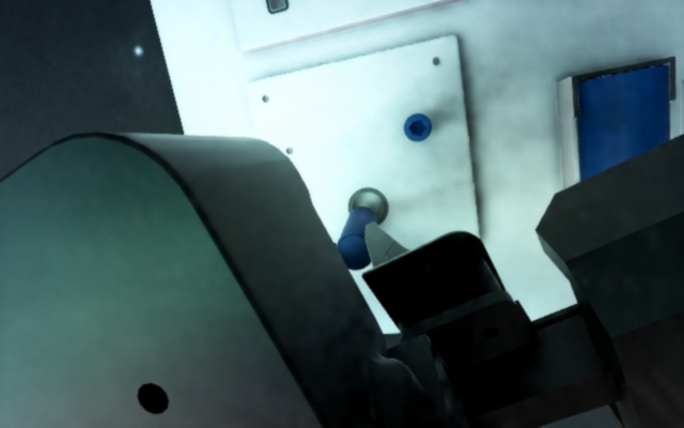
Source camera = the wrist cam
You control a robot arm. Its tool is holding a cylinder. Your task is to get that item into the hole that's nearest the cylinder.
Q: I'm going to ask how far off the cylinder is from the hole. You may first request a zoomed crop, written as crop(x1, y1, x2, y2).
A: crop(310, 160, 420, 270)
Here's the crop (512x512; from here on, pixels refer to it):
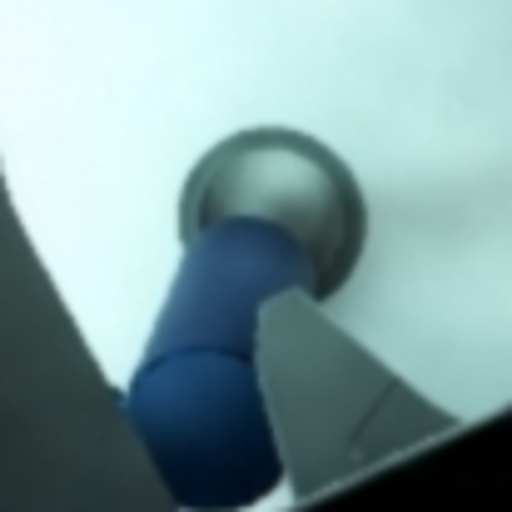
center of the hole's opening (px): x=270, y=221
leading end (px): x=246, y=282
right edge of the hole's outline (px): x=344, y=224
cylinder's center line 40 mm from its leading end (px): x=215, y=398
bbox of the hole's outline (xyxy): [198, 148, 343, 293]
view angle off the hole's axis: 14 deg
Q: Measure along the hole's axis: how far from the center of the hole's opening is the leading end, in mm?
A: Hard to tell from nearly end-on: probably 0 to 11 mm. A look from the side would help.
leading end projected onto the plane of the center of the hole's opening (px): x=249, y=276
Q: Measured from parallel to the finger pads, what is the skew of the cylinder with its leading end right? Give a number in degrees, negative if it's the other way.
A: 0
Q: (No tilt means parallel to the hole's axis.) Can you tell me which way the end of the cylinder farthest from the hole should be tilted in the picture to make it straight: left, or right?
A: Left
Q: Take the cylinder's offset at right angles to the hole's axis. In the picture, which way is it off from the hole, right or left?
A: left
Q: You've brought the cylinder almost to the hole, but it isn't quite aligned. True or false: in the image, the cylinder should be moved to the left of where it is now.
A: False
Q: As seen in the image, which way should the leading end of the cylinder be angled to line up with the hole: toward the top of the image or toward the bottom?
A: bottom
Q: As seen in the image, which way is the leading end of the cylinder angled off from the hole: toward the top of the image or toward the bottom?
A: top
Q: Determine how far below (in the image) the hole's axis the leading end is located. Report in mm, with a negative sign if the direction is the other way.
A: 7
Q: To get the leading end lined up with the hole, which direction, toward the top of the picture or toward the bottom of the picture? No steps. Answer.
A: up
